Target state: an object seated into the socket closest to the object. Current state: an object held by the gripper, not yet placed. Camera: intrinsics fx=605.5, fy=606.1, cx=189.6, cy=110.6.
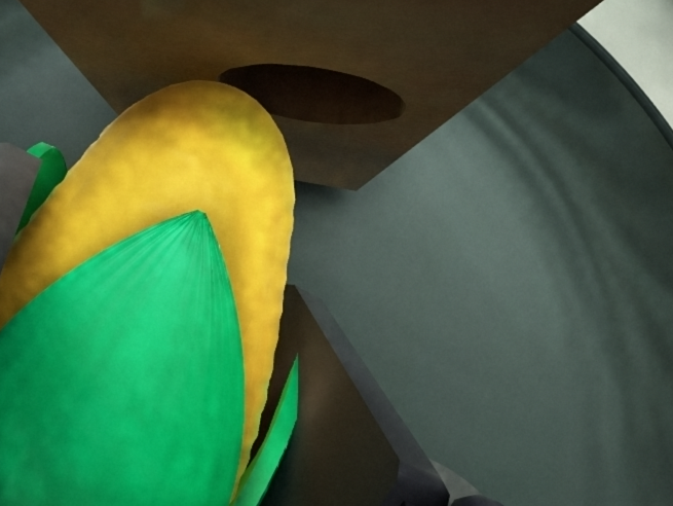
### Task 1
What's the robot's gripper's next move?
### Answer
Swing the object's tail end 11° to the right and 3° further from the camera, pivoting on its leading end. Move the object 10.9 mm to the right and 2.2 mm further from the camera. Then push it straight in.
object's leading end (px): [231, 90]
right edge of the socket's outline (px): [404, 113]
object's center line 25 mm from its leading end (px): [164, 254]
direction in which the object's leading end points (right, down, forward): [0.38, -0.89, 0.25]
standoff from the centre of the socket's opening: 1.3 mm
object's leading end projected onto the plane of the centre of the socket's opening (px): [233, 81]
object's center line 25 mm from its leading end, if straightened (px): [199, 265]
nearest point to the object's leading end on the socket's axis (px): [305, 106]
